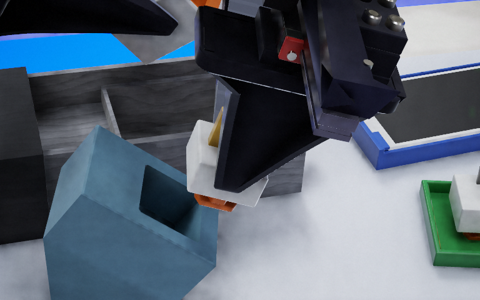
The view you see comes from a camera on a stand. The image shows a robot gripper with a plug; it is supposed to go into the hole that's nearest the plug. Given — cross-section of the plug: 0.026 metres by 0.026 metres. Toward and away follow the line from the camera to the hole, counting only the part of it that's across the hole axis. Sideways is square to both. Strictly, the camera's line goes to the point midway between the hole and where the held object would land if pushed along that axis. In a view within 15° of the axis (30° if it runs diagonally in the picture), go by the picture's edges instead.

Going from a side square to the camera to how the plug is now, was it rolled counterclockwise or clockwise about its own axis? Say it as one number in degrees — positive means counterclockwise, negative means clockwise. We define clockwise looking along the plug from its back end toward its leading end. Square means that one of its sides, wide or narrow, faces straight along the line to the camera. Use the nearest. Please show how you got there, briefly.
Across its leading end, its midline runs from (193, 185) to (233, 195)
Square to the camera, that would run from (194, 181) to (233, 199)
So it's rolled about 18° counterclockwise
So: 18
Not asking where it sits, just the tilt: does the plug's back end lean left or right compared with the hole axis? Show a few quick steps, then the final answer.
Leading end at (213, 190)
10 mm back along its center line: (222, 170)
If it were straight, that would be at (229, 173)
The difference has a component of 7.3 px left
At about 2.74 px/mm, that's 7.3 / 2.74 = 2.7 mm
Its back end leans asin(2.7 / 10) = 16° that way, so its leading end points right
So: Left
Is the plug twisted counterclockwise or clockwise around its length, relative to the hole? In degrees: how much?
4° counterclockwise
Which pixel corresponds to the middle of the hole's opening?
(172, 202)
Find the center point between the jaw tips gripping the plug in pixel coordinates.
(229, 163)
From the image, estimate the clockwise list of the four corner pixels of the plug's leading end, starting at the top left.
(192, 166), (232, 176), (235, 214), (193, 204)
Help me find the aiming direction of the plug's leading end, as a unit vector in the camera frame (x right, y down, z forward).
[-0.35, 0.75, 0.57]
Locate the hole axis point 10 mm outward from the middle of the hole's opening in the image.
(187, 186)
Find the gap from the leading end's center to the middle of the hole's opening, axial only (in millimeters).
15.1
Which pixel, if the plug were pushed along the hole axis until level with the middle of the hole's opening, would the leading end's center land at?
(190, 213)
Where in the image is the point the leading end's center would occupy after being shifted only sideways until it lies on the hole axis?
(195, 178)
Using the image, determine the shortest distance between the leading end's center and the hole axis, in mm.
8.5
